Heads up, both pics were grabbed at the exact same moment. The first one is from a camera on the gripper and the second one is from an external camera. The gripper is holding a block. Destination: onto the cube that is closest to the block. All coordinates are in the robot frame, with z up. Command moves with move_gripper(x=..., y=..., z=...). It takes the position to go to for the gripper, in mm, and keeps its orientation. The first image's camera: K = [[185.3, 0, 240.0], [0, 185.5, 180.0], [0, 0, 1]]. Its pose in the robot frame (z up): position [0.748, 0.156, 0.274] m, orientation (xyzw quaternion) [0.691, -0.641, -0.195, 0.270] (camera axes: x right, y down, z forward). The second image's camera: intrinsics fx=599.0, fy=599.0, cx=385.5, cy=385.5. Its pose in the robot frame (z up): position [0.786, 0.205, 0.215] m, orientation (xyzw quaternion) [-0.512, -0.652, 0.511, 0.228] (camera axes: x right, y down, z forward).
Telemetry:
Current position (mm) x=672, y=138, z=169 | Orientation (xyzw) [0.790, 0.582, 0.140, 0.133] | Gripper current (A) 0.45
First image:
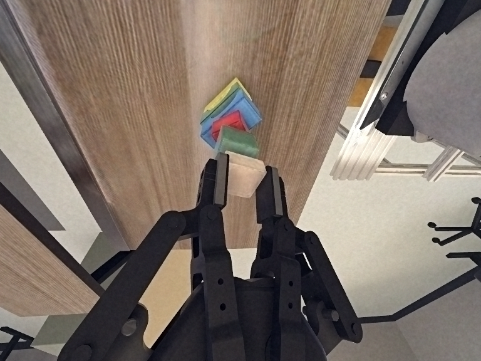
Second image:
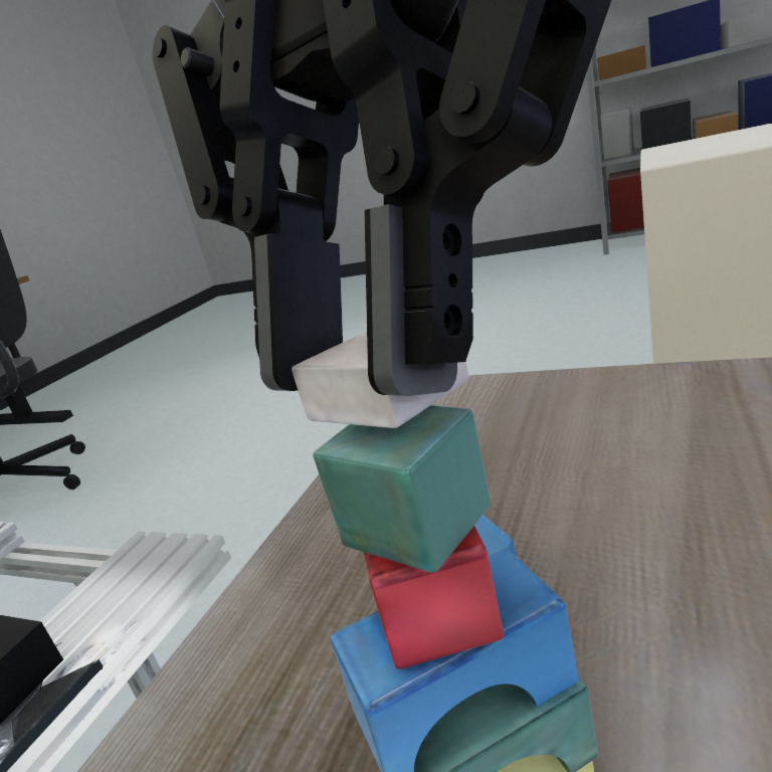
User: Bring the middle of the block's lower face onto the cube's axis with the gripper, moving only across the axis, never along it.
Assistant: move_gripper(x=677, y=140, z=169)
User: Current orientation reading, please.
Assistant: [0.790, 0.582, 0.140, 0.133]
